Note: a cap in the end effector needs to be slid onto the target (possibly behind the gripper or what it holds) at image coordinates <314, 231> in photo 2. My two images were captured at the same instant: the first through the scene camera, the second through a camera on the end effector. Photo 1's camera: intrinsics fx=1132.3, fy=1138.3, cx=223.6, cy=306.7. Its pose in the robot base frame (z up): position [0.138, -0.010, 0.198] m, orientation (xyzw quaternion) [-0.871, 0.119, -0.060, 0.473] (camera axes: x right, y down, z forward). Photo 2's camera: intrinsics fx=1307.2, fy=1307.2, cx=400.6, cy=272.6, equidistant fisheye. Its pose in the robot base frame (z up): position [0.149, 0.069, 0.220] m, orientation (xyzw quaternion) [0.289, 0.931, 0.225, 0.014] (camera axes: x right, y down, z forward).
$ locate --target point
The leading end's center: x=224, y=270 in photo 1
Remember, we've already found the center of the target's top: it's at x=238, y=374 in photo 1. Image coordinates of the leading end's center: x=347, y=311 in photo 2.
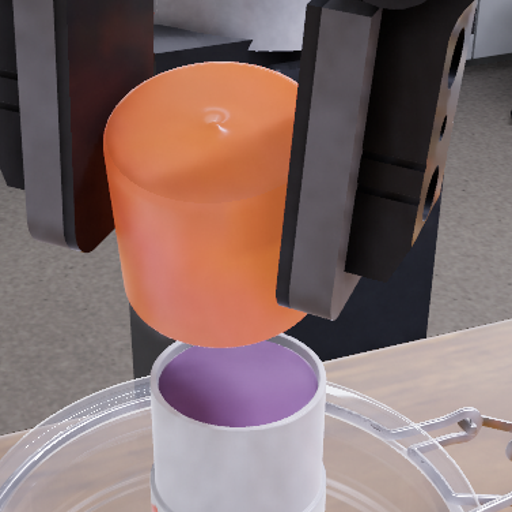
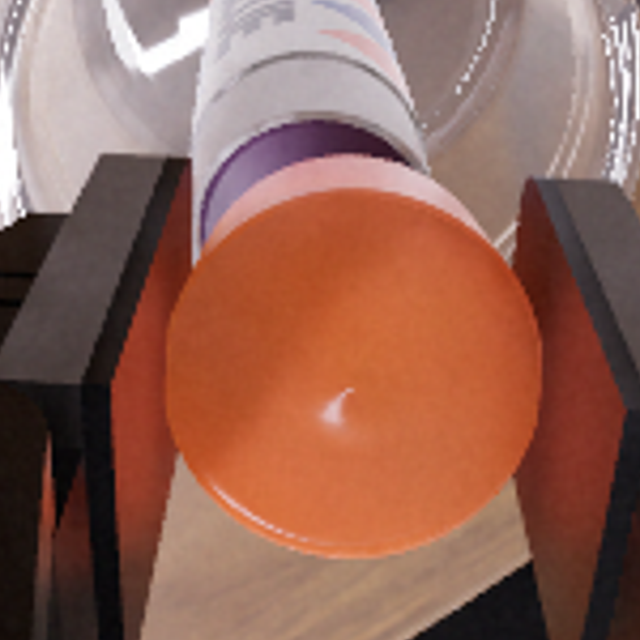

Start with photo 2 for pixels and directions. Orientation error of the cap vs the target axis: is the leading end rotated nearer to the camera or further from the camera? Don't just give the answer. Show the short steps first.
If it were straight, the cap would be seen about 27° from end-on
It's seen about 12° from end-on
Its rear end leans 27 - 12 = 15° nearer to the camera, so its leading end points further from the camera
Final answer: Further

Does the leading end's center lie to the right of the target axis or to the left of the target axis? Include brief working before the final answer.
Leading end at x=347, y=311, target at x=314, y=231
Gap along the axis ≈ 16.6 mm
Pushed straight on, it lands at x=335, y=234
Its miss has a component of 20.3 px to the right
Scale that way ≈ 10.16 px/mm
Offset = 20.3 / 10.16 = 2.0 mm
Final answer: Right

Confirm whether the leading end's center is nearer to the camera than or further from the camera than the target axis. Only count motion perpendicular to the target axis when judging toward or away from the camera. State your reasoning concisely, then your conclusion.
Photo 2: leading end at x=347, y=311, target at x=314, y=231
Photo 1: leading end at x=224, y=270, target at x=238, y=374
Let g be the gap along the axis, d the offset away from photo 2's camera, and s the offset to the right in photo 2
s ≈ 2.0 mm
In photo 2 it looks 7.2 mm out along the axis: 0.4 g + 0.92 d - 0.02 s = 7.2
In photo 1 it looks 14.0 mm out along the axis: 0.8 g + 0.58 d + 0.12 s = 14.0
Solving: g = 16.8 mm, d = 0.6 mm
Final answer: Further

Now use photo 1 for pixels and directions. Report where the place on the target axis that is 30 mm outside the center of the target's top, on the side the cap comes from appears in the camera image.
x=237, y=184

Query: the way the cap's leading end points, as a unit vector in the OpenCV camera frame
[0.05, 0.66, 0.75]

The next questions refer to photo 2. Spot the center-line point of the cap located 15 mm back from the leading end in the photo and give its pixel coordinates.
x=350, y=351

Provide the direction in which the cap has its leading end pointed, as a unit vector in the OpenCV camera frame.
[-0.06, -0.17, 0.98]

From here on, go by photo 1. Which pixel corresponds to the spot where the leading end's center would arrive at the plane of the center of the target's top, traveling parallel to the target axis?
x=225, y=370

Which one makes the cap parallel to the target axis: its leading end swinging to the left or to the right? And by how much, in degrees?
2° left

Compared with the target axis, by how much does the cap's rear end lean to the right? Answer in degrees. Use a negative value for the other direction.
-2
